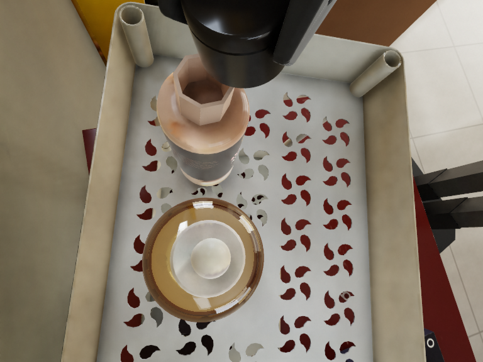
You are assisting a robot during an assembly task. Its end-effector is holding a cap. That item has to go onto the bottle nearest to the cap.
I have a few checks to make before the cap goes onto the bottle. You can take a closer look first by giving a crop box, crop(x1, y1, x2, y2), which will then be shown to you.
crop(130, 0, 300, 170)
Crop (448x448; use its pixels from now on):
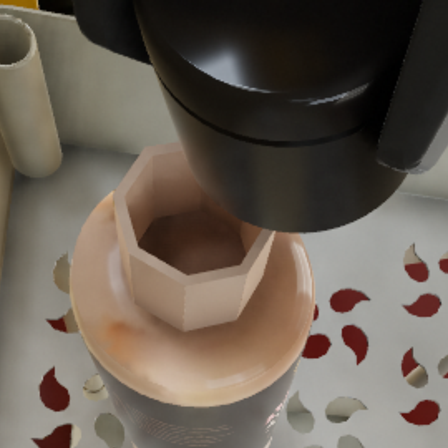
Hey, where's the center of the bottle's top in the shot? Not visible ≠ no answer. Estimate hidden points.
(196, 209)
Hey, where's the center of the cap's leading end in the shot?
(299, 123)
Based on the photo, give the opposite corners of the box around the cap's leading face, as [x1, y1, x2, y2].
[180, 19, 420, 233]
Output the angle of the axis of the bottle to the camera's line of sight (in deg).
31 degrees
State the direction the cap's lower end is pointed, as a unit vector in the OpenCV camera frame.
[0.02, 0.19, 0.98]
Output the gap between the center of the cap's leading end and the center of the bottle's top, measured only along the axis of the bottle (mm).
18.9 mm
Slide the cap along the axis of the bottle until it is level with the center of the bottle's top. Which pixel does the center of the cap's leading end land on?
(275, 216)
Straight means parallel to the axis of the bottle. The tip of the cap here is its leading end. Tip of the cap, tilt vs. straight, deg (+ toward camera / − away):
-2°
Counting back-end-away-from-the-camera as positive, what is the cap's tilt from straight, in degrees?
-2 degrees
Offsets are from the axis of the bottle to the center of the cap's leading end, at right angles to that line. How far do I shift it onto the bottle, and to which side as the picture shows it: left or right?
10.5 mm to the left
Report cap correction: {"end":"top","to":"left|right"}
{"end":"top","to":"right"}
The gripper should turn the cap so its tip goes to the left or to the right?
So the tip goes to the left.
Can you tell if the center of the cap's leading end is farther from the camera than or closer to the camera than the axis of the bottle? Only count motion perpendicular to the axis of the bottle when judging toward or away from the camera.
farther
